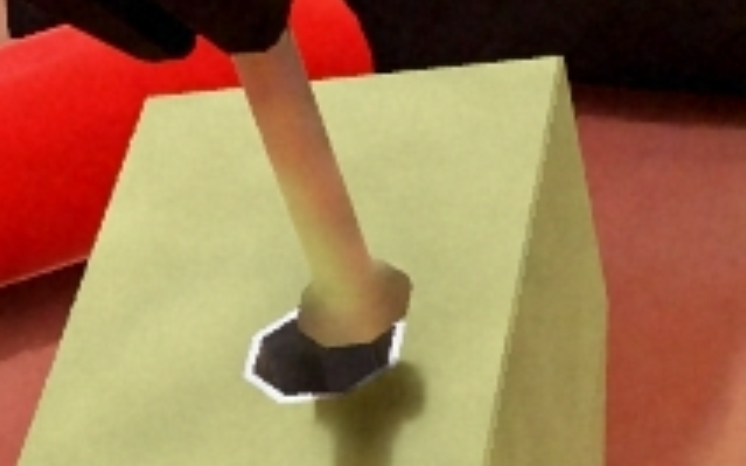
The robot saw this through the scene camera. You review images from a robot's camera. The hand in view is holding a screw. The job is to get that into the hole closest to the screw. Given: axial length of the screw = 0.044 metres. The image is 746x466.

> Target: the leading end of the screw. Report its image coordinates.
(359, 317)
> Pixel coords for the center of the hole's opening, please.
(324, 350)
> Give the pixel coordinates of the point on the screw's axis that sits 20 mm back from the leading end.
(271, 72)
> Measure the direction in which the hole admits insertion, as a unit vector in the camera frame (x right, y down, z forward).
[0.22, 0.71, 0.67]
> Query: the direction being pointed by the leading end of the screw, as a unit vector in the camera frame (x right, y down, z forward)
[0.29, 0.67, 0.69]
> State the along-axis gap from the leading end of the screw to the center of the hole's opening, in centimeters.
0.34 cm
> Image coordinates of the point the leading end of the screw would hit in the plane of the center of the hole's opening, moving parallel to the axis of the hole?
(369, 357)
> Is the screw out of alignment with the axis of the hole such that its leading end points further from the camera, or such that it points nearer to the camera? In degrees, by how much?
Further, 2 degrees
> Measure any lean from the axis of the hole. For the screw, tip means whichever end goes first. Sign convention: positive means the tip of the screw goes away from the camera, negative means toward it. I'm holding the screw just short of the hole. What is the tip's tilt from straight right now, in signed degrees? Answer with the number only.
2
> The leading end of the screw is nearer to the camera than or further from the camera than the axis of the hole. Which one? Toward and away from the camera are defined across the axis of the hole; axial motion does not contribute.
Nearer
